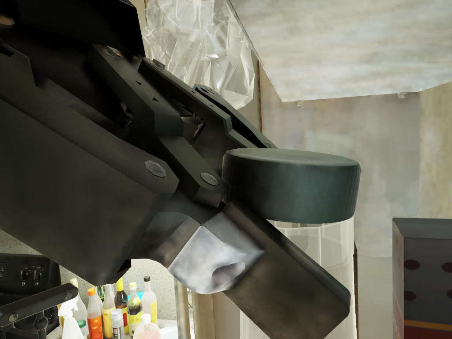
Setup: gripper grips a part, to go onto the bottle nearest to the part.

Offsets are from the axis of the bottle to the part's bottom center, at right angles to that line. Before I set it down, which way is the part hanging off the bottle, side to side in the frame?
Left
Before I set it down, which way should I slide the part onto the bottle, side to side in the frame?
Right
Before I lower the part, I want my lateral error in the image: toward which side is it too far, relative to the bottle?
The left.
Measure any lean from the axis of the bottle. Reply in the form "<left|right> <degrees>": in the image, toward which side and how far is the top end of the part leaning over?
right 8
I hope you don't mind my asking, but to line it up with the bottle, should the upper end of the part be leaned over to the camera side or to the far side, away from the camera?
Far side
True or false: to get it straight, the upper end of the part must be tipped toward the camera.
False
